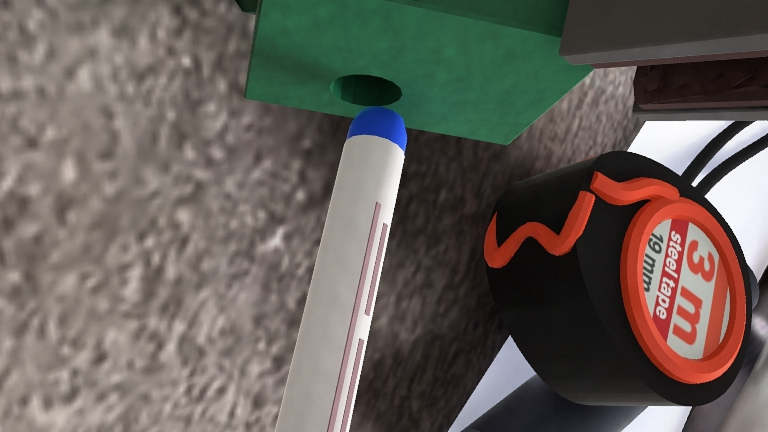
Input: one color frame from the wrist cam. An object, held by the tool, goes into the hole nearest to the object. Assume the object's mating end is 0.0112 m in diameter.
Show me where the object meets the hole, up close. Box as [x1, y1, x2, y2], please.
[250, 50, 510, 310]
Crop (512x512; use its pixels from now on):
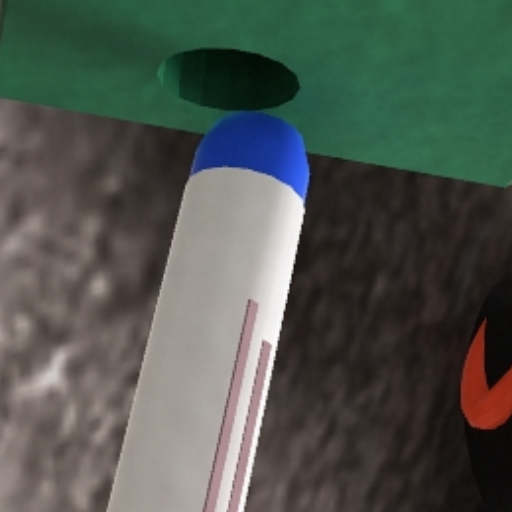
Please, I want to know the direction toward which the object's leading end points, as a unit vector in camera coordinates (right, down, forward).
[0.19, -0.90, 0.40]
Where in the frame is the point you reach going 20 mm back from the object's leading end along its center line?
(220, 306)
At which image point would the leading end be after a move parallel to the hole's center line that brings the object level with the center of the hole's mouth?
(264, 93)
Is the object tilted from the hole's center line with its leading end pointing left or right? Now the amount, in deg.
6.3° right
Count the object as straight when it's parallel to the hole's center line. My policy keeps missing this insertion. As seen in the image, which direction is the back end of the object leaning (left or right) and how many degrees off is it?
Left, 6.3 degrees
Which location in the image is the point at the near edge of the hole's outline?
(230, 48)
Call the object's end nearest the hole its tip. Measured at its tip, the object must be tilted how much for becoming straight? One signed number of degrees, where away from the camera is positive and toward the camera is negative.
-7.7°
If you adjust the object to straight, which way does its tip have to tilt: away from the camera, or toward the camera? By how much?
Toward the camera, 7.7 degrees
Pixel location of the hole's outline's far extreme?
(226, 110)
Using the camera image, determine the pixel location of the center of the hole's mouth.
(228, 80)
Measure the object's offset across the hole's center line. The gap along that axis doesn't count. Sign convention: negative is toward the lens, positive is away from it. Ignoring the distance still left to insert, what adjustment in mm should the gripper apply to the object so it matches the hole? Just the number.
-2.0
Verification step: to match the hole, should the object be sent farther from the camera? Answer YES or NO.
NO
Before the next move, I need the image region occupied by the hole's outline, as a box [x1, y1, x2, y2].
[156, 48, 300, 110]
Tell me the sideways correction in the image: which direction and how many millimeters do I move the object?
Left, 3.6 mm
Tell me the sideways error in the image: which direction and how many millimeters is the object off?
Right, 3.6 mm
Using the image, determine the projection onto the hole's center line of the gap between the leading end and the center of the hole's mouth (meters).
0.0029
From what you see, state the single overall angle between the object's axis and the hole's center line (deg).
9.9
